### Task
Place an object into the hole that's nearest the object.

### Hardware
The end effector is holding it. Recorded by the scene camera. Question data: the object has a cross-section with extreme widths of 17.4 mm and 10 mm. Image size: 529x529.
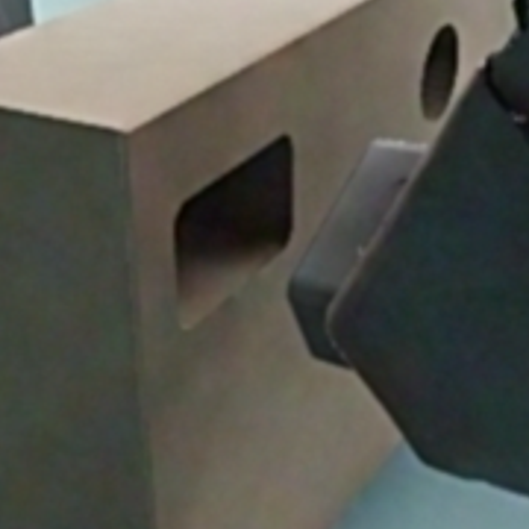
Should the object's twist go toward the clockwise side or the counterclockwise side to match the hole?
clockwise
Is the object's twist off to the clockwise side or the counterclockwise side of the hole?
counterclockwise
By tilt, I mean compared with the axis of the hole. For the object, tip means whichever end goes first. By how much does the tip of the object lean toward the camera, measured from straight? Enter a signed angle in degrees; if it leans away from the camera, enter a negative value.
-2.5°
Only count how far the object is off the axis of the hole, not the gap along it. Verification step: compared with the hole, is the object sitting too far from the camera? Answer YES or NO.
YES
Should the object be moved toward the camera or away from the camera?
toward the camera
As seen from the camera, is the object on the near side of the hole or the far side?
far
